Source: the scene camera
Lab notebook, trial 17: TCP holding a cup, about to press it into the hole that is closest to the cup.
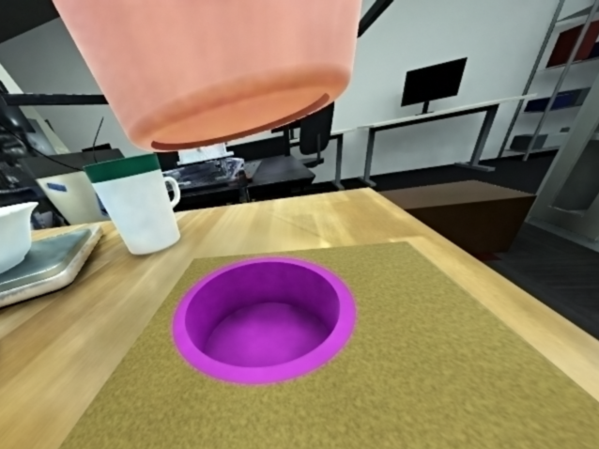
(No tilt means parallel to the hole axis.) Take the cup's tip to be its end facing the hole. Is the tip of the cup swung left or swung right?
It's swung right.
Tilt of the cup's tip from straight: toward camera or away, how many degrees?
Toward, 5°
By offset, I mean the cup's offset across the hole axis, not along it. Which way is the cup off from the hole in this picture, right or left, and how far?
Right, 2.0 mm
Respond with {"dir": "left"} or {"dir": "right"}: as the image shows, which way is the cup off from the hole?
{"dir": "right"}
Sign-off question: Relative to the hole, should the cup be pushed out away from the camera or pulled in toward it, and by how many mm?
Out away from the camera, 5.3 mm
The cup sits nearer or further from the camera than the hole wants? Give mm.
Nearer, 5.3 mm.
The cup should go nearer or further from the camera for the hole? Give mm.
Further, 5.3 mm.
